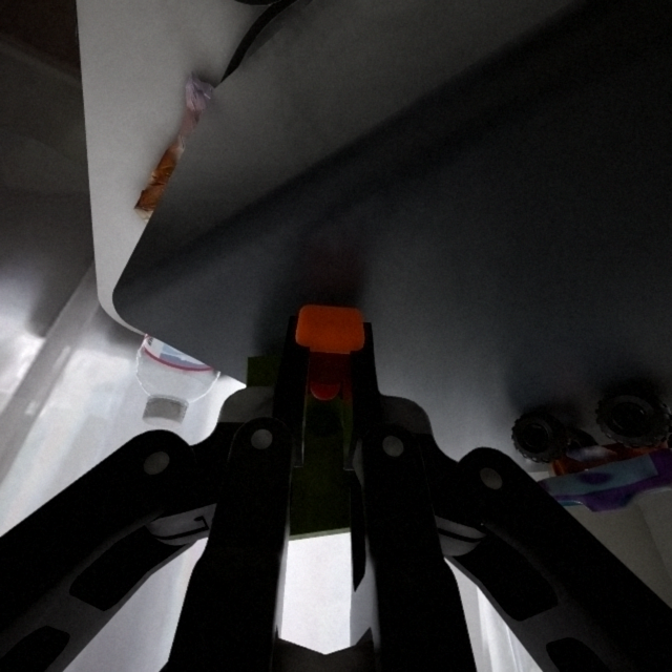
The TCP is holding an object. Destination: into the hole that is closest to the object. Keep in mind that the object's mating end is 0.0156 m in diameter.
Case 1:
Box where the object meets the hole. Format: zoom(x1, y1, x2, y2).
zoom(240, 280, 430, 470)
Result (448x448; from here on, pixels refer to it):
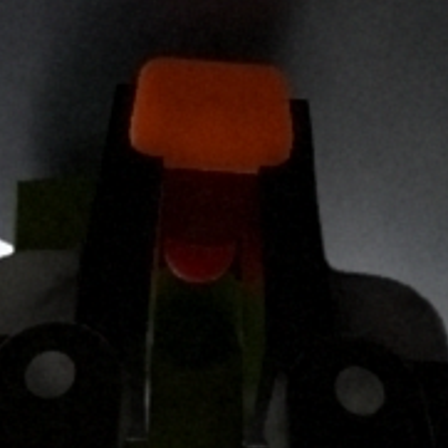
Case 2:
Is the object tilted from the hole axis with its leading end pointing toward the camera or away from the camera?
Toward
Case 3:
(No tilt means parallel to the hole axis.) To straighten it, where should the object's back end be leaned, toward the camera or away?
It should be leaned toward the camera.
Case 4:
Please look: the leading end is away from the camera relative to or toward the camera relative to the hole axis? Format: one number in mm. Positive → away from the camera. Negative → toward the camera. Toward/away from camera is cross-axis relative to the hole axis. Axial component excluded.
3
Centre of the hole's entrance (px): (194, 312)
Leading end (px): (196, 271)
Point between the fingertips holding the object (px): (206, 145)
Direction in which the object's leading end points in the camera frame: [-0.09, 0.82, 0.57]
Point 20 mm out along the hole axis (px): (200, 256)
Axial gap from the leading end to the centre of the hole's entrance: 8 mm
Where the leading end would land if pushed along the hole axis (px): (194, 293)
